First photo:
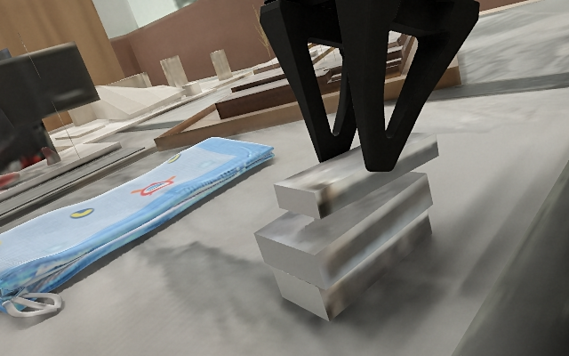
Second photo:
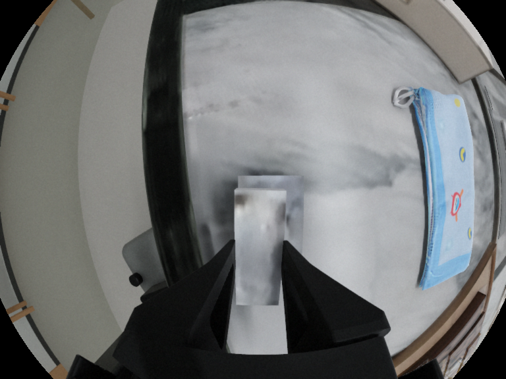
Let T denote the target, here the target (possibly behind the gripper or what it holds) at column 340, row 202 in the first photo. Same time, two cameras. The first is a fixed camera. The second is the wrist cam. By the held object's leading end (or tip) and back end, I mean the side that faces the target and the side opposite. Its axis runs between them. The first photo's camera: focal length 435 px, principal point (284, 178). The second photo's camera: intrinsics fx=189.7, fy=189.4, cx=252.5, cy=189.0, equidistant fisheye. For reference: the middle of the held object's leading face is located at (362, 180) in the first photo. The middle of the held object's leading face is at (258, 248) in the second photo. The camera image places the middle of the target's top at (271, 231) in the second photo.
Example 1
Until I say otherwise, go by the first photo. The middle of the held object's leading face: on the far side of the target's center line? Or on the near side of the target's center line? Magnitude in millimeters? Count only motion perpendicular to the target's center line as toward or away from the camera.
Near side, 0.4 mm

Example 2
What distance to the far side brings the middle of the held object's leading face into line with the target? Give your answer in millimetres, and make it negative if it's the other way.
0.4

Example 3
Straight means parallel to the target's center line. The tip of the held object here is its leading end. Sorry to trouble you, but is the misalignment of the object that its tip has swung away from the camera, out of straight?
No

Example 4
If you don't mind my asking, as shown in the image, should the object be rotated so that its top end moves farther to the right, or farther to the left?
Its top end should move 4.0° farther to the left.

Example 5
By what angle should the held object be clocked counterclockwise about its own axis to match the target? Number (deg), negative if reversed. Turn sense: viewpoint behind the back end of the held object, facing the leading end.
1.2
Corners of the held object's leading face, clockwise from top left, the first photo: (279, 207), (393, 152), (439, 155), (320, 219)
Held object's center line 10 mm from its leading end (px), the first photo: (358, 160)
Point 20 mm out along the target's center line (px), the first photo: (329, 165)
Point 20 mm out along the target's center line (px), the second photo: (273, 239)
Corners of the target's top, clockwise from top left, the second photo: (237, 175), (304, 175), (300, 279), (239, 281)
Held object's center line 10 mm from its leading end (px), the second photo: (258, 254)
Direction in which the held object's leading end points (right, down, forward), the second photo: [0.02, -0.10, 0.99]
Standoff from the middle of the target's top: 8.5 mm
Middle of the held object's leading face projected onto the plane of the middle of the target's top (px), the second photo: (258, 244)
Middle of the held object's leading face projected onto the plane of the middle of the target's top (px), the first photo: (366, 196)

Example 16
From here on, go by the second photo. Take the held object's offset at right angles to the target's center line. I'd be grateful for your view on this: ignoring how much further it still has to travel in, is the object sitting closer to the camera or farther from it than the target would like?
farther

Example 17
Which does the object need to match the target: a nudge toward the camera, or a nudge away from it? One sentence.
It needs a nudge toward the camera.
